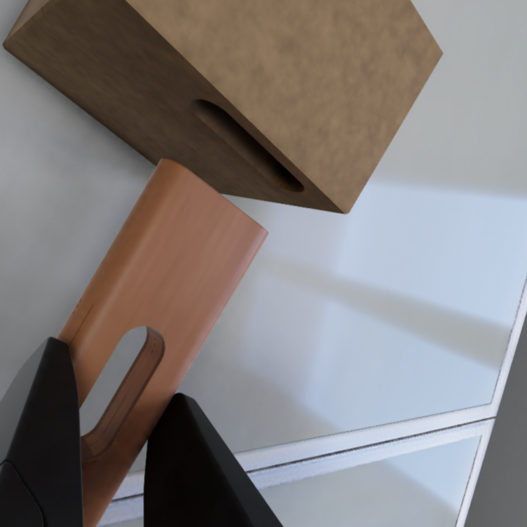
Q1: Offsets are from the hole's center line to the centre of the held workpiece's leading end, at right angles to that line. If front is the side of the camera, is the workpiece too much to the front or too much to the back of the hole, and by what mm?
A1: Too much to the back, 6.5 mm.
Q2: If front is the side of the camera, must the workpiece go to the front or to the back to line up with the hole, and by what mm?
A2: To the front, 6.5 mm.
